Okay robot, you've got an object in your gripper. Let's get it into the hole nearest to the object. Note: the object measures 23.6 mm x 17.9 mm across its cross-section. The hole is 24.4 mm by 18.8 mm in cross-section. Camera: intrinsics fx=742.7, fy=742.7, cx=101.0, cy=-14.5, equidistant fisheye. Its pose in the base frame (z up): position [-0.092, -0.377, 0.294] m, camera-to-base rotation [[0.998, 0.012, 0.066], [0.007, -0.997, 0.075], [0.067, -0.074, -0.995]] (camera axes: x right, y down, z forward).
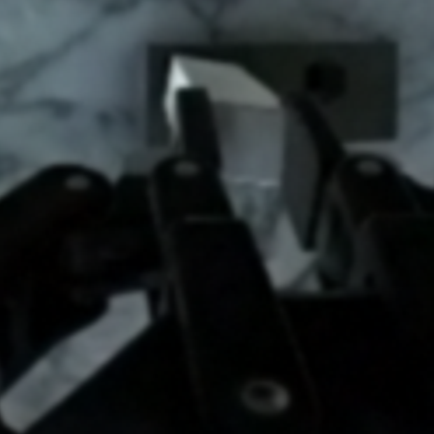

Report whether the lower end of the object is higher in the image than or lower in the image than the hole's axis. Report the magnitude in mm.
0 mm
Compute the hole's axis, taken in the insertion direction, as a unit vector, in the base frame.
[0.00, 0.00, -1.00]
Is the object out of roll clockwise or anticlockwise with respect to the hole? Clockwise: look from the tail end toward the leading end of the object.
clockwise
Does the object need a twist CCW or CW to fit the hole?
It needs a 9.2° twist CCW.
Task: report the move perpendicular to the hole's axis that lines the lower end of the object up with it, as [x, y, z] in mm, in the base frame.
[0.1, 0.4, 0.0]
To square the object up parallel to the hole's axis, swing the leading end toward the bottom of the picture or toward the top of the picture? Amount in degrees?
4.5 deg down
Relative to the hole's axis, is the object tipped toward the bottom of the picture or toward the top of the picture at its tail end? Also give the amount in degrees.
4.5 deg down
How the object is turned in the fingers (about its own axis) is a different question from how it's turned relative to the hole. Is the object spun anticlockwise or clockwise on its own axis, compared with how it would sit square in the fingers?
clockwise
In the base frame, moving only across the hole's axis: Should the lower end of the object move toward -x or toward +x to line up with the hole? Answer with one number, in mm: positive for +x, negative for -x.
0
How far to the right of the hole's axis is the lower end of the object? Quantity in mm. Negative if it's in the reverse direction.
0
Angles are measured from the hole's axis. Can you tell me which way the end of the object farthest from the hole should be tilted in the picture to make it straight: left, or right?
Right
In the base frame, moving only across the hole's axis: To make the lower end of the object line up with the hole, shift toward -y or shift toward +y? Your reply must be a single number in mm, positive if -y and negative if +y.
0
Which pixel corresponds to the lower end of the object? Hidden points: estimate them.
(201, 85)
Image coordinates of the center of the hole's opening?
(198, 83)
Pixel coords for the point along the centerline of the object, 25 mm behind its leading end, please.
(209, 96)
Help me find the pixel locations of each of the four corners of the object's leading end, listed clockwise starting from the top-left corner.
(172, 54), (239, 65), (229, 115), (164, 105)
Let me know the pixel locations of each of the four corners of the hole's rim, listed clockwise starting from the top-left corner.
(164, 57), (231, 56), (231, 108), (164, 110)
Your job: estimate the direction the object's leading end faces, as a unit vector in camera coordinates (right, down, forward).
[0.04, -0.01, 1.00]
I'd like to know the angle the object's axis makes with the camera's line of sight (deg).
9.8
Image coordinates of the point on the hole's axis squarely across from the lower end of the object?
(201, 84)
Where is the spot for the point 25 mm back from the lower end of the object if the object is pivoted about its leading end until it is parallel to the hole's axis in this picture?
(217, 89)
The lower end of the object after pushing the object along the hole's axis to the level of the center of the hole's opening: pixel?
(198, 84)
